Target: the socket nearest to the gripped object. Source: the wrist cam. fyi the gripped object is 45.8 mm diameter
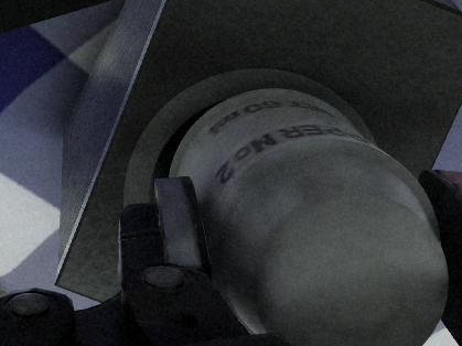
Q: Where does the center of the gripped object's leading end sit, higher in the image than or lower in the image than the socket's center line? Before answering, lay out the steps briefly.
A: Leading end at (270,190), socket at (254,199)
Gap along the axis ≈ 1.2 mm
Pushed straight in, it lands at (269,189)
Its miss has a component of 10.2 px up in the image
Scale that way ≈ 4.36 px/mm
Offset = 10.2 / 4.36 = 2.3 mm
Answer: higher

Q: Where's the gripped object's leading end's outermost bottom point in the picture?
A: (266,288)

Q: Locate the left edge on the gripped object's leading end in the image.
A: (167,190)

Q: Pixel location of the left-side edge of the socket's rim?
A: (148,198)

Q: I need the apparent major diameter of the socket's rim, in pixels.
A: 213

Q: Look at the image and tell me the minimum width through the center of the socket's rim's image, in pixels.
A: 204

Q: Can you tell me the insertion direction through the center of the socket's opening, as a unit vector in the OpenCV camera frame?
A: [0.03, -0.16, 0.99]

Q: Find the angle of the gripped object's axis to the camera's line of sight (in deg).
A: 16

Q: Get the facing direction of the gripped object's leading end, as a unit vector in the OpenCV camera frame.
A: [0.02, -0.17, 0.99]

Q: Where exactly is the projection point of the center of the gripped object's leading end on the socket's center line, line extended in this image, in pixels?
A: (255,200)

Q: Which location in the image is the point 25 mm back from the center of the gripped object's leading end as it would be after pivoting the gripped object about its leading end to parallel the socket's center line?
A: (292,216)

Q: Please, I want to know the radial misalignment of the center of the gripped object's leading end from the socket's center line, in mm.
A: 3.9
